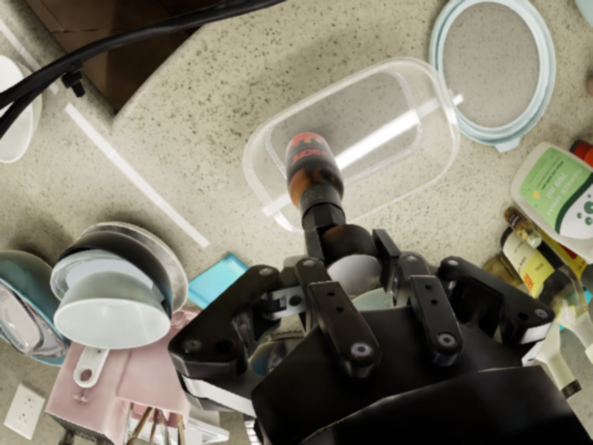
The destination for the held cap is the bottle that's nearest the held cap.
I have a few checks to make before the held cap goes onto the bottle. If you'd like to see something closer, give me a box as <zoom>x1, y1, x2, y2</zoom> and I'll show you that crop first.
<zoom>290, 170, 430, 310</zoom>
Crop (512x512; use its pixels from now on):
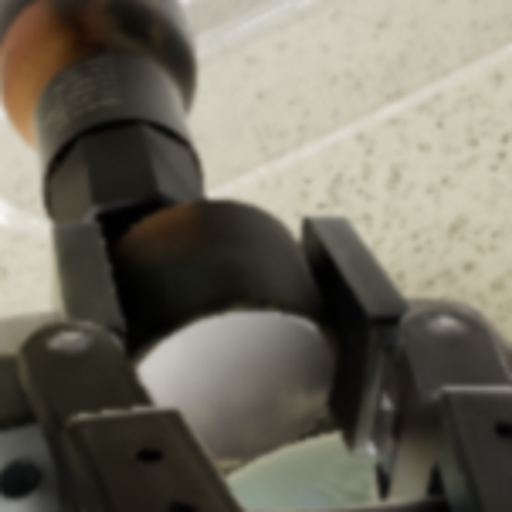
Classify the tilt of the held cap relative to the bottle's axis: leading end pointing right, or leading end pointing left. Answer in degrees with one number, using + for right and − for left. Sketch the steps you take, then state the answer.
Leading end at (201, 284)
20 mm back along its center line: (223, 370)
If it were straight, that would be at (224, 370)
The difference has a component of 0.8 px left
At about 6.86 px/mm, that's 0.8 / 6.86 = 0.1 mm
Its rear end leans asin(0.1 / 20) = 0° that way
=> 0
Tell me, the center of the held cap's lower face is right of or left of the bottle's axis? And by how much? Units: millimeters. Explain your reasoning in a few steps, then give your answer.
Leading end at (201, 284), bottle at (140, 262)
Gap along the axis ≈ 9.4 mm
Pushed straight on, it lands at (191, 249)
Its miss has a component of 53.1 px right
Scale that way ≈ 6.0 px/mm
Offset = 53.1 / 6.0 = 8.8 mm
=> 8.8 mm right
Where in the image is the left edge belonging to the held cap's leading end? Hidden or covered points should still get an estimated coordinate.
(98, 309)
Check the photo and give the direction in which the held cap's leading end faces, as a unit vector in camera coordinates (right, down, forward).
[-0.04, -0.56, 0.83]
